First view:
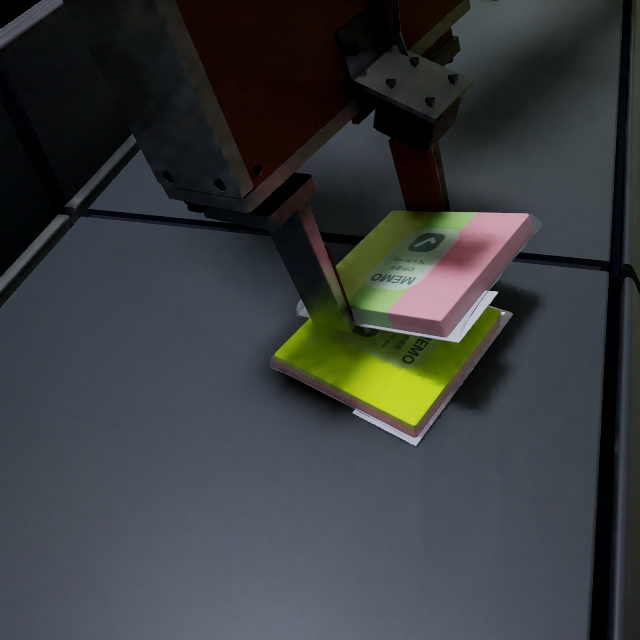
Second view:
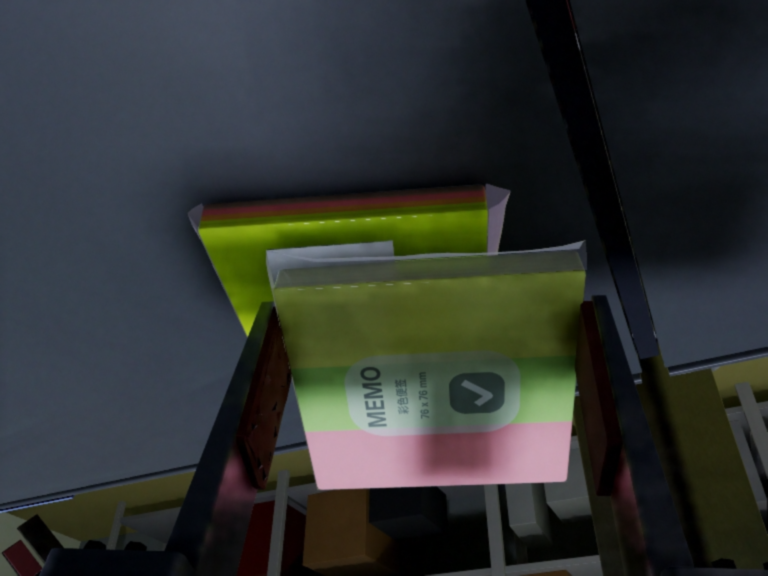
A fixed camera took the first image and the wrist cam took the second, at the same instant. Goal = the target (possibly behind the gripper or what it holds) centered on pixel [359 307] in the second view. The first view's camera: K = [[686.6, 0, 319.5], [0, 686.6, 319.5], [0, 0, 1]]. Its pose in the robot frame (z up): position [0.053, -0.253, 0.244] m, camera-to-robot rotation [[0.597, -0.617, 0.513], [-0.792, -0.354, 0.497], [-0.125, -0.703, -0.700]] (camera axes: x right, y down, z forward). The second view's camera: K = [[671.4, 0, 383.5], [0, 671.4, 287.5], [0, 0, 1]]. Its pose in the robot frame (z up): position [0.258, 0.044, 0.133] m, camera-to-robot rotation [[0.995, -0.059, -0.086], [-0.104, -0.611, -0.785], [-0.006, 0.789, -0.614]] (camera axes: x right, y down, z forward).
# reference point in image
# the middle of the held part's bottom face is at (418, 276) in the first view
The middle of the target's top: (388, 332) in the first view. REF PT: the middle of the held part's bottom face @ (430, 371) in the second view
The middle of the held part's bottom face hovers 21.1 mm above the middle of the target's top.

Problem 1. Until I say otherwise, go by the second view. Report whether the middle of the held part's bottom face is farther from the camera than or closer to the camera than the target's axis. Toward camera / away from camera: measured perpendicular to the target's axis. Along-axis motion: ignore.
Farther
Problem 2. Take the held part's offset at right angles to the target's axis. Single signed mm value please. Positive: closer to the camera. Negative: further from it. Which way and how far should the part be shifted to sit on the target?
2.6
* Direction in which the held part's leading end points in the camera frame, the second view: [0.03, -0.57, 0.82]
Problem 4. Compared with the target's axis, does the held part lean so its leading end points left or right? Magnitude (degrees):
Right, 1 degree
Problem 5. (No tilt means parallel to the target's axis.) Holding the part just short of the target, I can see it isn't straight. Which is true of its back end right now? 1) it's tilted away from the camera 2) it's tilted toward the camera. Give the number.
2
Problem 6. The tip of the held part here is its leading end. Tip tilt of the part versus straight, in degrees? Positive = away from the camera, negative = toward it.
+18°
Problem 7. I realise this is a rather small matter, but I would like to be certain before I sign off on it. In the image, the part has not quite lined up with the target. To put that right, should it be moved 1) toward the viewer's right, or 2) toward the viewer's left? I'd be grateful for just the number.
2
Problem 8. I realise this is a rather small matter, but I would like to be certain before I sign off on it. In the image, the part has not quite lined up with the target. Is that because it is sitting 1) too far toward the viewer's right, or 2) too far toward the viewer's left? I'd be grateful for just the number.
1
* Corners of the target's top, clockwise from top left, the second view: (192, 229), (493, 208), (488, 367), (264, 378)
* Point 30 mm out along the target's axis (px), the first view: (384, 285)
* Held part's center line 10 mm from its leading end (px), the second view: (431, 395)
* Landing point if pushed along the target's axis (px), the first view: (419, 309)
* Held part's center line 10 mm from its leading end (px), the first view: (412, 258)
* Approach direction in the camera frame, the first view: [0.13, 0.70, 0.70]
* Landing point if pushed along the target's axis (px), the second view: (428, 312)
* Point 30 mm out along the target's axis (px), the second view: (356, 394)
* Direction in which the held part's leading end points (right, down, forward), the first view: [0.36, 0.78, 0.51]
